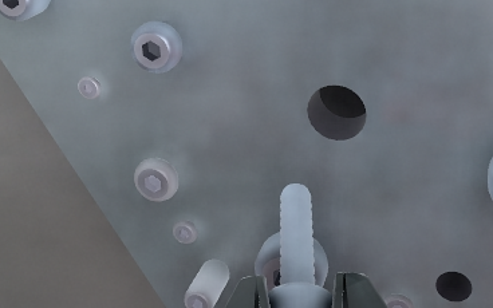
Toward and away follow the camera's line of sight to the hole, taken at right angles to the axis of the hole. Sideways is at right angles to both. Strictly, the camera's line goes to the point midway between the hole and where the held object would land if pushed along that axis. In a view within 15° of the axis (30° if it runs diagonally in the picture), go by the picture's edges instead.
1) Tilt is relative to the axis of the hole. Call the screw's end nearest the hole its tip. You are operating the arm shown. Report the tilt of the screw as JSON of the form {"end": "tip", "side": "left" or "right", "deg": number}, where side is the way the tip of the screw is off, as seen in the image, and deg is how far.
{"end": "tip", "side": "left", "deg": 18}
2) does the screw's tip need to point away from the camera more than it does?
yes
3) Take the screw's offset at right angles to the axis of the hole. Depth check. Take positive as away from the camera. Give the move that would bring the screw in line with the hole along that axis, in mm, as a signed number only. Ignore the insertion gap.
-11.7
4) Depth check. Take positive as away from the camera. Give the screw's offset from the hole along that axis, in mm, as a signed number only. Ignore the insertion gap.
+11.7
